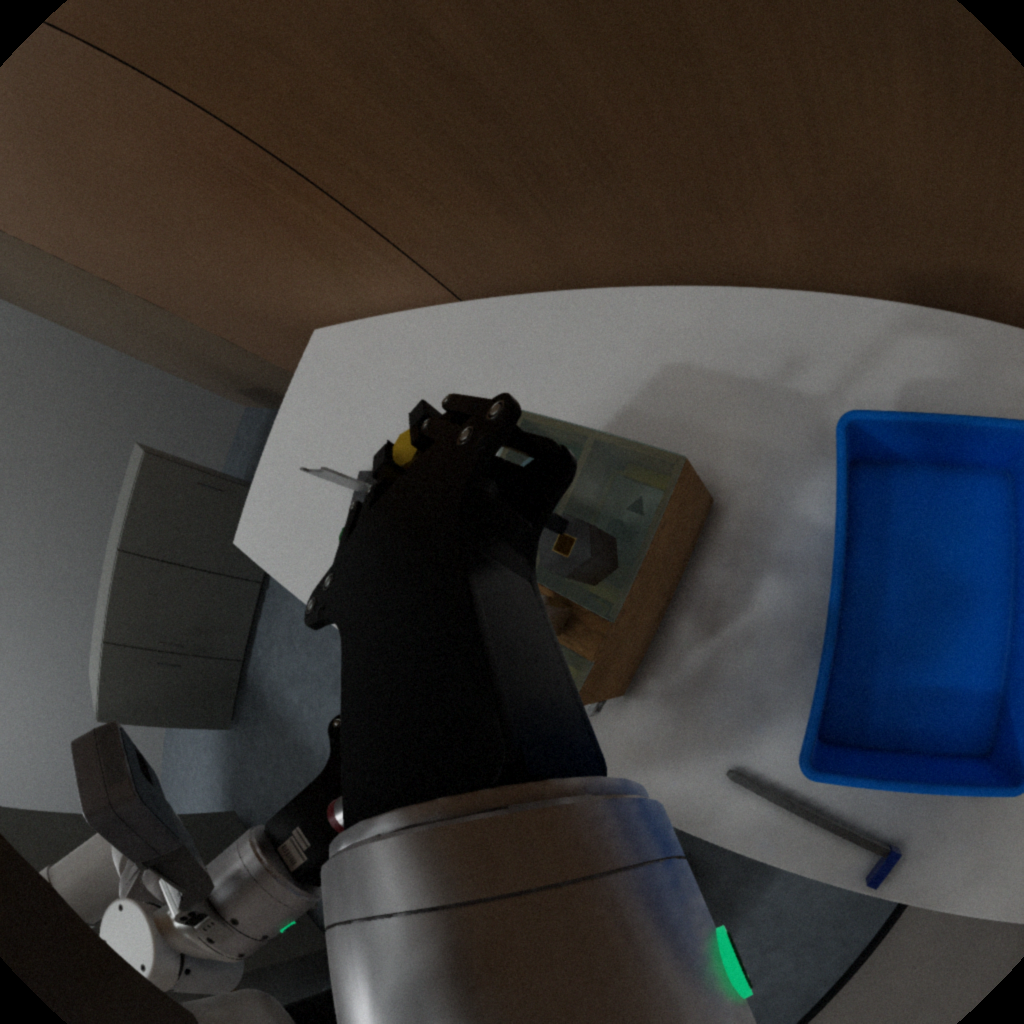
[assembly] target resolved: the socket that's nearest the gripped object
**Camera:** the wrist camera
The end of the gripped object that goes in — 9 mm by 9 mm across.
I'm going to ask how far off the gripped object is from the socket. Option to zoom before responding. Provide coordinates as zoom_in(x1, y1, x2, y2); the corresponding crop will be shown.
zoom_in(530, 490, 630, 590)
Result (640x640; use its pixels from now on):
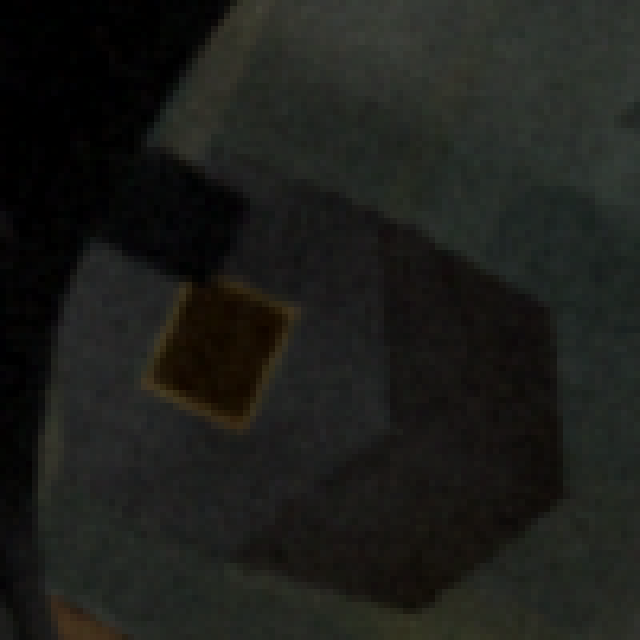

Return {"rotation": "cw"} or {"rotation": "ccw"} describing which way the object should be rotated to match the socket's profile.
{"rotation": "ccw"}

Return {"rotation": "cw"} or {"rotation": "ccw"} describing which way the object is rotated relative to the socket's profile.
{"rotation": "cw"}
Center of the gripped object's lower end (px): (204, 230)
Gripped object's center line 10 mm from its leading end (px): (150, 203)
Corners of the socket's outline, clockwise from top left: (195, 271), (291, 313), (241, 426), (147, 381)
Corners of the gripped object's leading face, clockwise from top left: (194, 172), (261, 211), (215, 290), (149, 250)
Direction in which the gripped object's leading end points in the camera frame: [0.55, 0.26, 0.79]
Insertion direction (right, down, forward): [0.56, 0.25, 0.79]
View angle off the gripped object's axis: 32 deg
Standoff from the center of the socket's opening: 8.6 mm
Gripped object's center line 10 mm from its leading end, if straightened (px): (149, 204)
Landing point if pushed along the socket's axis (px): (249, 252)
